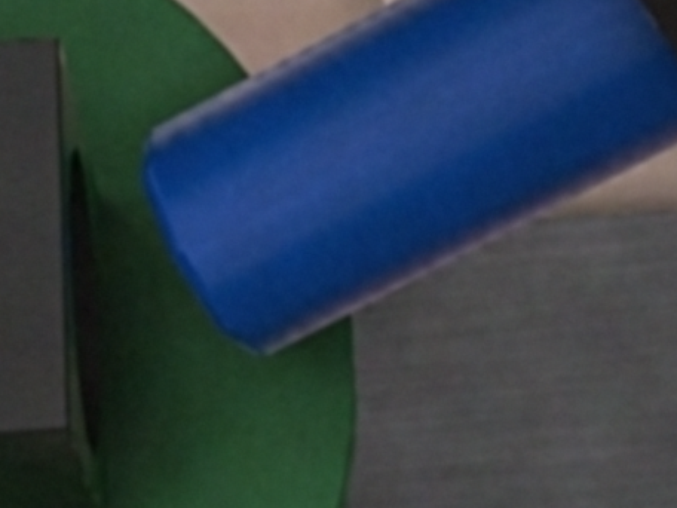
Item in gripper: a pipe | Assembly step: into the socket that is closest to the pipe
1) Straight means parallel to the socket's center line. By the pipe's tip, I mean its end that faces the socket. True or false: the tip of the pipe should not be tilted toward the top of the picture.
False

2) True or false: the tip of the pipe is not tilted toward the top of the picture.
True

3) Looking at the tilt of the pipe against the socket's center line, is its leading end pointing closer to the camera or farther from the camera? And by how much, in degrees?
10° farther

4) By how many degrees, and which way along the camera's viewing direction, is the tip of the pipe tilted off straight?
10° away from the camera

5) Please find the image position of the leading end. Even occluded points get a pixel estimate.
(196, 249)

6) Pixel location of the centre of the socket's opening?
(83, 301)

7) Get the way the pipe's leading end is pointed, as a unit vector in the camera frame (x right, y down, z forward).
[-0.87, 0.46, 0.19]

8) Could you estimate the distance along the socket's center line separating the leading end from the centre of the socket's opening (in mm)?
11

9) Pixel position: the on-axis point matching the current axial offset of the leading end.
(200, 294)

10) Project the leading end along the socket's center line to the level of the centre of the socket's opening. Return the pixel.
(79, 256)
